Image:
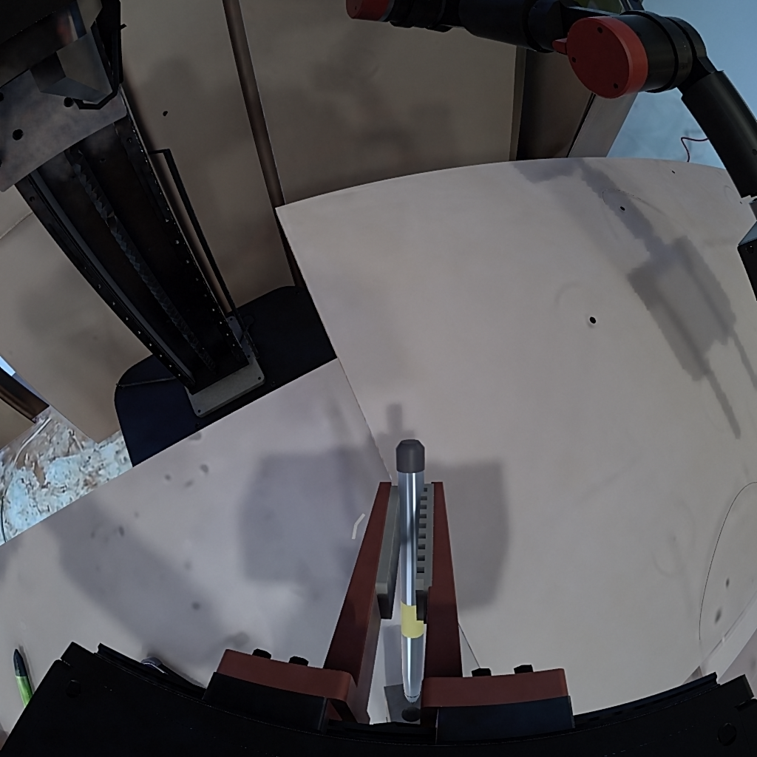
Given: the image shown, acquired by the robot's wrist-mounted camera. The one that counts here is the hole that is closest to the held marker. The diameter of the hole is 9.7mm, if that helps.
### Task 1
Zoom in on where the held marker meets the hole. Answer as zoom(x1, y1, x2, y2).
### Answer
zoom(370, 650, 470, 750)
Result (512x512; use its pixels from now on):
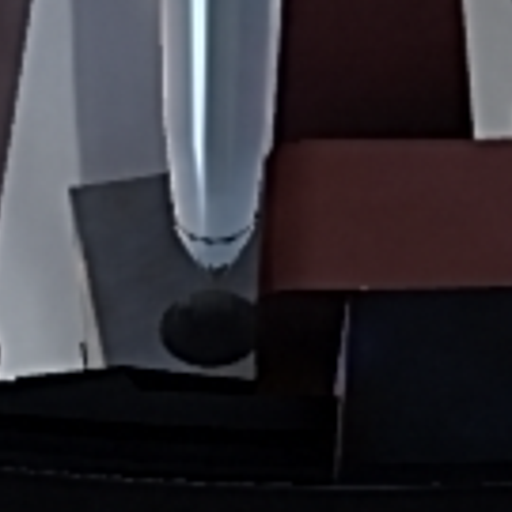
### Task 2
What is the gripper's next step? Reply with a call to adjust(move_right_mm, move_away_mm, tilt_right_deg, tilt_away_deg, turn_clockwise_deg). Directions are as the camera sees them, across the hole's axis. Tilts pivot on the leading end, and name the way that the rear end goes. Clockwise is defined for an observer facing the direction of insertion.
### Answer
adjust(-0.4, 0.1, -1, -3, 0)
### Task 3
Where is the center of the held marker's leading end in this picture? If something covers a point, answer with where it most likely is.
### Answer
[214, 273]
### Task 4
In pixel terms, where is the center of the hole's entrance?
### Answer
[211, 328]
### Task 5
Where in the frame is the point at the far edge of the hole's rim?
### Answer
[210, 289]
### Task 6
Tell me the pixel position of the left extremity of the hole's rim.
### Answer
[158, 330]
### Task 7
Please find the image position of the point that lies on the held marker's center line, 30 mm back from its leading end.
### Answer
[216, 77]
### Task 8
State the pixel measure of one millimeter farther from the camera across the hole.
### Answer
8.0
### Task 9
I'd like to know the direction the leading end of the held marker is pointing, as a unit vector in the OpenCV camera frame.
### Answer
[0.04, 1.00, 0.08]
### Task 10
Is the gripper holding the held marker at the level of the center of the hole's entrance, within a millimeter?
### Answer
No
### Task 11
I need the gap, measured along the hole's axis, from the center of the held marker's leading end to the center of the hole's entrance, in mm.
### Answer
11.0 mm
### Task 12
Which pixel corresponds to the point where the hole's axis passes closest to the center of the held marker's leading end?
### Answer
[210, 272]
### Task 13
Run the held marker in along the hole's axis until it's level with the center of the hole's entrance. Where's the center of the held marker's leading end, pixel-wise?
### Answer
[215, 328]
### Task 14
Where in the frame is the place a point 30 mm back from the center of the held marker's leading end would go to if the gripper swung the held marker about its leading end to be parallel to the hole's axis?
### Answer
[210, 91]
